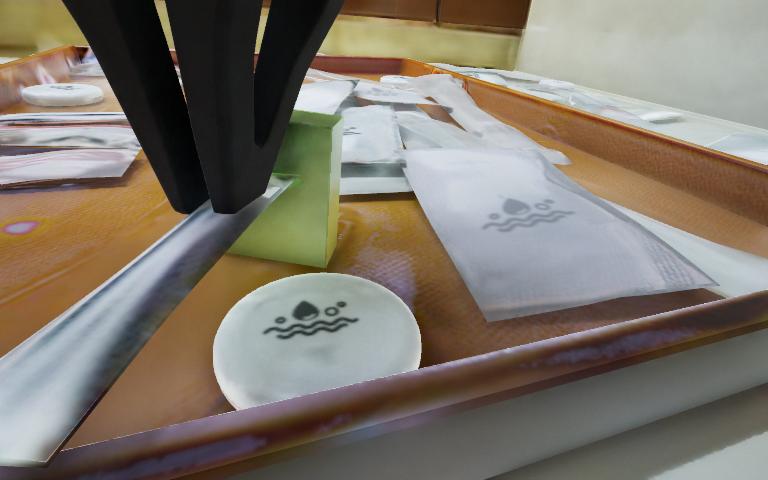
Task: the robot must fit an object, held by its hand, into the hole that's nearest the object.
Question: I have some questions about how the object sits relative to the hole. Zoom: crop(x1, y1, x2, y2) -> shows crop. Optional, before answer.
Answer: crop(110, 110, 340, 340)
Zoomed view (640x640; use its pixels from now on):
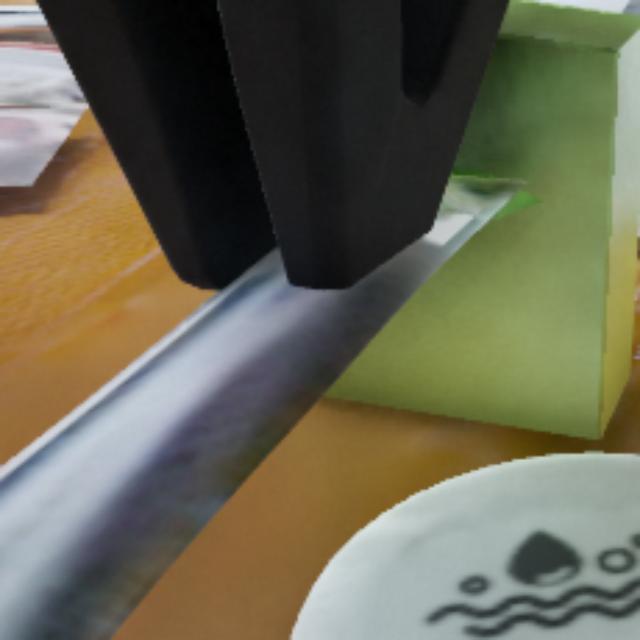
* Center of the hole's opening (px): (449, 193)
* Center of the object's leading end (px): (442, 173)
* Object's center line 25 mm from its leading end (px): (323, 283)
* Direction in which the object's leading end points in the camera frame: [0.12, -0.48, 0.87]
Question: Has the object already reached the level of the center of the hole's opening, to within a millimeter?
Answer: Yes
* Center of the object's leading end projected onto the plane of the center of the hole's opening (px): (443, 172)
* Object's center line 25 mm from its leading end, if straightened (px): (321, 282)
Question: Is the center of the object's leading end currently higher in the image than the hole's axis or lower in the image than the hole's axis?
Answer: Higher
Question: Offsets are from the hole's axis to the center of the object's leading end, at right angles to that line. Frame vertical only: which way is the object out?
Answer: Toward the top
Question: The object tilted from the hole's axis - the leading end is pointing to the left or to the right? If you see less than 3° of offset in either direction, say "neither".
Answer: neither
